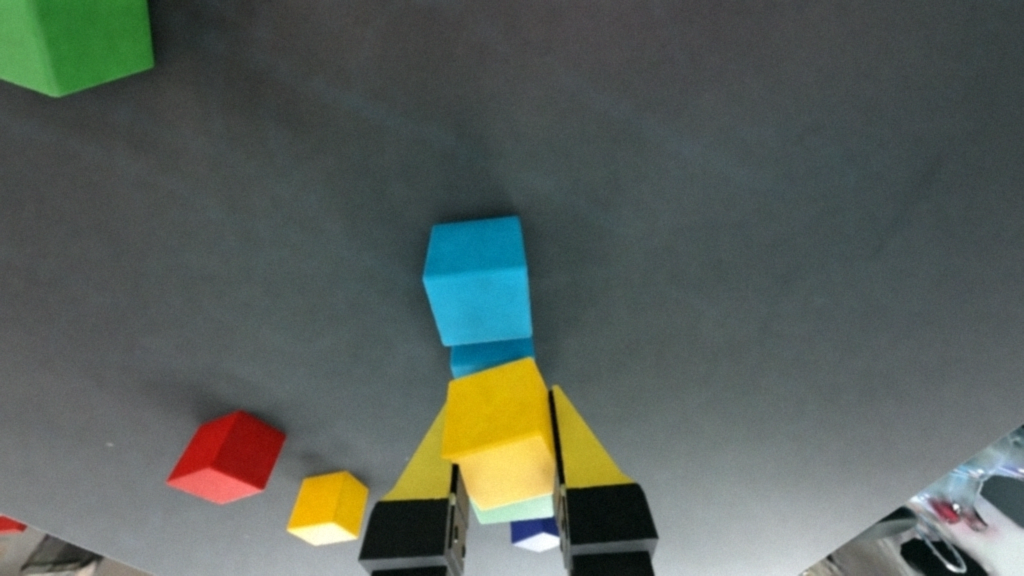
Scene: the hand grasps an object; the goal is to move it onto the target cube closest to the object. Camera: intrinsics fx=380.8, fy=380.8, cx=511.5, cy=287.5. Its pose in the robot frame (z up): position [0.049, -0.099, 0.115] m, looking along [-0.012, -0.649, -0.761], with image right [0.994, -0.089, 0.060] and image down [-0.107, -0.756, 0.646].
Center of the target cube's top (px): [497, 386]
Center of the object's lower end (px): [505, 396]
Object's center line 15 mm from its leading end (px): [506, 432]
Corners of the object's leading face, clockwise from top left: [448, 380], [531, 354], [557, 410], [482, 431]
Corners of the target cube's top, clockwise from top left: [449, 365], [535, 356], [538, 404], [463, 412]
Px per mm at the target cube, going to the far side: 1.6
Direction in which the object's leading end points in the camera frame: [-0.05, -0.54, 0.84]
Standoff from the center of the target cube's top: 7.3 mm
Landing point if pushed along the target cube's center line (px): [504, 379]
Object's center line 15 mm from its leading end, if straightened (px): [507, 435]

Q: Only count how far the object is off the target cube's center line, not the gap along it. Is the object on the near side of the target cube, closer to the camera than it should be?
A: Yes

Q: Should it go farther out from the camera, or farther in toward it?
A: Farther out from the camera, 4.1 mm.

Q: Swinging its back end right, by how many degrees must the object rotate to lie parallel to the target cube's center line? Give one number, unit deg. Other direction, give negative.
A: 1

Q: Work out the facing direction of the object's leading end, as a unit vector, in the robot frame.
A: [0.00, -0.14, -0.99]

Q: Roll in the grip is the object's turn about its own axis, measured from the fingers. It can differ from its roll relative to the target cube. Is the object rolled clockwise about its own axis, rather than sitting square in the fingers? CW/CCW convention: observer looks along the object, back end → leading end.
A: No

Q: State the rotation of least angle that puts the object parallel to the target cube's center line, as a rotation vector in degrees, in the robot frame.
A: [8, 0, 0]

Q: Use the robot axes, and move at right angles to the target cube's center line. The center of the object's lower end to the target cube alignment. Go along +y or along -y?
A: -y

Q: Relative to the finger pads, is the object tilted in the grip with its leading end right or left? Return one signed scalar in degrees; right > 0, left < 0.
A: 0

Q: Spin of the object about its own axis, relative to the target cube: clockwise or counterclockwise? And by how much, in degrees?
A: 15 degrees counterclockwise

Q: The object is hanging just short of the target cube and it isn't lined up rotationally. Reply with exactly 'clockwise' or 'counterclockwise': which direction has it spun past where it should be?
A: counterclockwise

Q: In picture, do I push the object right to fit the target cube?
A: No

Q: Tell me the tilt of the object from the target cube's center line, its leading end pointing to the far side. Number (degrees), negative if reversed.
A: 8
